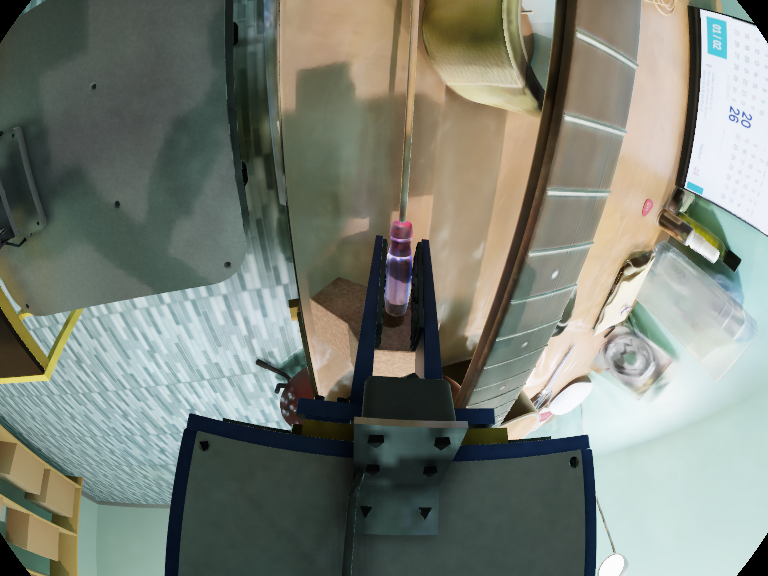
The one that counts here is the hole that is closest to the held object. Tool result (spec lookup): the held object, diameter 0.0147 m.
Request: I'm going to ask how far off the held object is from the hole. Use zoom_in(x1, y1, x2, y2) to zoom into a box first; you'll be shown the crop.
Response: zoom_in(340, 220, 460, 340)
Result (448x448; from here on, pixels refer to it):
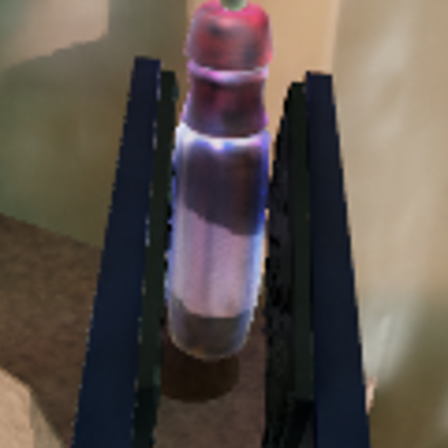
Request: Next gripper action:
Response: Tilt the held object's tail end 8° nearer to the camera, pivoting on its leading end. Move the held object 2.2 mm to the left and 5.6 mm nearer to the camera. Then push it straight in.
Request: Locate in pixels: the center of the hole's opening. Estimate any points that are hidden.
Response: [192, 368]
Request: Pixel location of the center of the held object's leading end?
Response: [208, 342]
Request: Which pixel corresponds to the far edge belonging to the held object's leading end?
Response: [208, 321]
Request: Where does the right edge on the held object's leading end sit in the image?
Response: [246, 344]
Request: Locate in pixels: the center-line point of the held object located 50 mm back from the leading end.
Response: [229, 53]
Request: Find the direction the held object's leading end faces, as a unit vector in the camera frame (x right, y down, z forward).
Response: [-0.04, 0.86, 0.51]
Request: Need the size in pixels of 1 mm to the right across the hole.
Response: 6.2
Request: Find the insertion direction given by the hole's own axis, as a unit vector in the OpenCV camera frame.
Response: [-0.02, 0.78, 0.62]
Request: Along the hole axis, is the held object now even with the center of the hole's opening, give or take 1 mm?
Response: yes
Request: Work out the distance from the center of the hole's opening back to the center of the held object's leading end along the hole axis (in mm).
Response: 0.7 mm
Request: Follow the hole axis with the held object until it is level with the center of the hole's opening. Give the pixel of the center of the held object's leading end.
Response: [207, 345]
